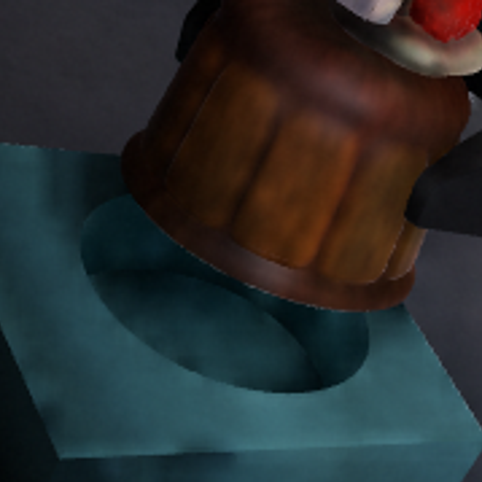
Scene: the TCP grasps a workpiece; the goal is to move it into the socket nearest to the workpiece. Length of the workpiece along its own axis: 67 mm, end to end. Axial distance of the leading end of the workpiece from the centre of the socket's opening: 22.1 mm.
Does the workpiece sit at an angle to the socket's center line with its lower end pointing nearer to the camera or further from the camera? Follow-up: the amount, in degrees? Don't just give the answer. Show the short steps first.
If it were straight, the workpiece would be seen about 57° from end-on
It's seen about 66° from end-on
Its tail end leans 66 - 57 = 9° further from the camera, so its lower end points nearer to the camera
Answer: 9° nearer
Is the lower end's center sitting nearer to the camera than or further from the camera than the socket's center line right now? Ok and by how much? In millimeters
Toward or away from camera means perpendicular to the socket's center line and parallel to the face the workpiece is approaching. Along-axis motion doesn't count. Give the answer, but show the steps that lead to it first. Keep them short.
Lower end at (268, 226), socket at (230, 288)
Gap along the axis ≈ 22.1 mm
Pushed straight in, it lands at (230, 303)
Its miss has a component of 13.1 px nearer to the camera
Scale that way ≈ 2.65 px/mm
Offset = 13.1 / 2.65 = 4.9 mm
Answer: 4.9 mm nearer
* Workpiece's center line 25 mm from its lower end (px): (315, 123)
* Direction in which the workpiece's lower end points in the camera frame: [-0.47, 0.75, 0.46]
